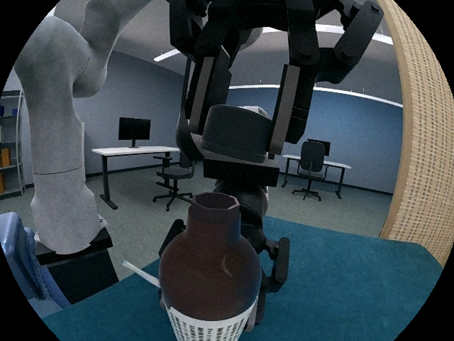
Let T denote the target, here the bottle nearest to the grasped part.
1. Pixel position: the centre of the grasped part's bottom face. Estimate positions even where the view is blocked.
(231, 154)

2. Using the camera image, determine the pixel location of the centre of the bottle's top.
(215, 199)

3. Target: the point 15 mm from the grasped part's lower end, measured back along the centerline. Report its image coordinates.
(240, 122)

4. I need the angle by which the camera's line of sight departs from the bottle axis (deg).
69°

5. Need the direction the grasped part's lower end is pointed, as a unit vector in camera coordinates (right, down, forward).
[-0.24, 0.95, 0.18]

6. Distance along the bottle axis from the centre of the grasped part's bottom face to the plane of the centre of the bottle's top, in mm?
23.2 mm

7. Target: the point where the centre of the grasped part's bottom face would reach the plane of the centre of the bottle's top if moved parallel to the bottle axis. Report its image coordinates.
(227, 202)

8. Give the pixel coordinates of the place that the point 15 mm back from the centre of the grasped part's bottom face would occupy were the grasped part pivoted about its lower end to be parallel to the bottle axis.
(234, 121)

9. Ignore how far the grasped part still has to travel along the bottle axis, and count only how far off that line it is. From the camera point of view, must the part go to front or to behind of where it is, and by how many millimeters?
To behind, 2.2 mm

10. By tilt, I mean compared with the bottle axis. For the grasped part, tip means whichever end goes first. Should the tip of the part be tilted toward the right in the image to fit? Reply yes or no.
yes
